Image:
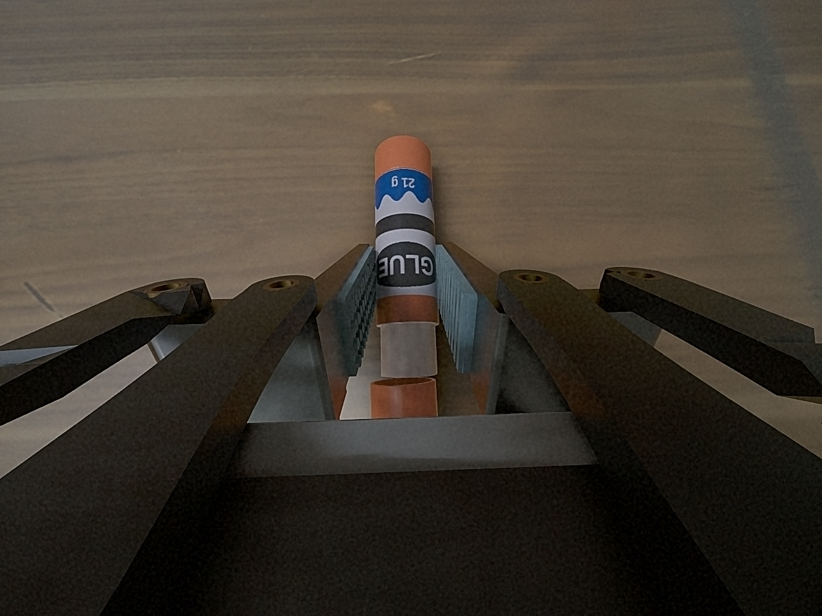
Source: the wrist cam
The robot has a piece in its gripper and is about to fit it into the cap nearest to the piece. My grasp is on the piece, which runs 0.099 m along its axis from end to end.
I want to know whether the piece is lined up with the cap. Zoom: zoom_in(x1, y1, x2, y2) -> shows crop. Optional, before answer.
zoom_in(290, 200, 520, 430)
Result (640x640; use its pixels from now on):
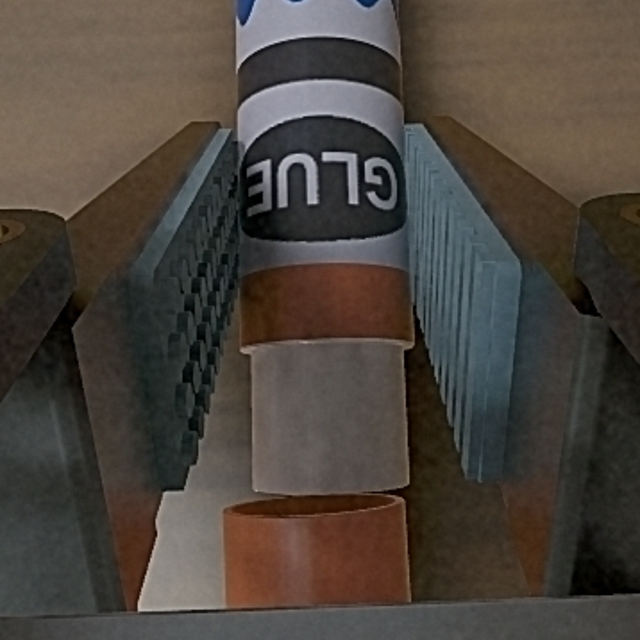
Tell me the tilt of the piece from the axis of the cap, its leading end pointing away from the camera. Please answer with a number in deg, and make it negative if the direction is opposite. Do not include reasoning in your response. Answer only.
0.7
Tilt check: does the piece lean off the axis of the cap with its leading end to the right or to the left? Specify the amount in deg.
left, 1.3 deg
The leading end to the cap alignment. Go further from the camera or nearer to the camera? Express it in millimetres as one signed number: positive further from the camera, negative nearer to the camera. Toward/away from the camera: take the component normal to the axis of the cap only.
-1.5
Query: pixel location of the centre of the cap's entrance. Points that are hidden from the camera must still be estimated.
(313, 503)
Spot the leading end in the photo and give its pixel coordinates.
(331, 485)
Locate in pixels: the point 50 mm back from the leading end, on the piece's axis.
(321, 158)
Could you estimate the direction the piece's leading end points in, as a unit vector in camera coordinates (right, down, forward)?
[0.03, 0.99, -0.15]
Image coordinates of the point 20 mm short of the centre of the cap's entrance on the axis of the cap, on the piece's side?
(307, 364)
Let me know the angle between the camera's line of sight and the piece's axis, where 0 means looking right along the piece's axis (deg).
84.2 deg
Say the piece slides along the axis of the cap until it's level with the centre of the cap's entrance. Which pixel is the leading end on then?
(332, 501)
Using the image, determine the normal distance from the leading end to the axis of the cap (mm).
3.1 mm
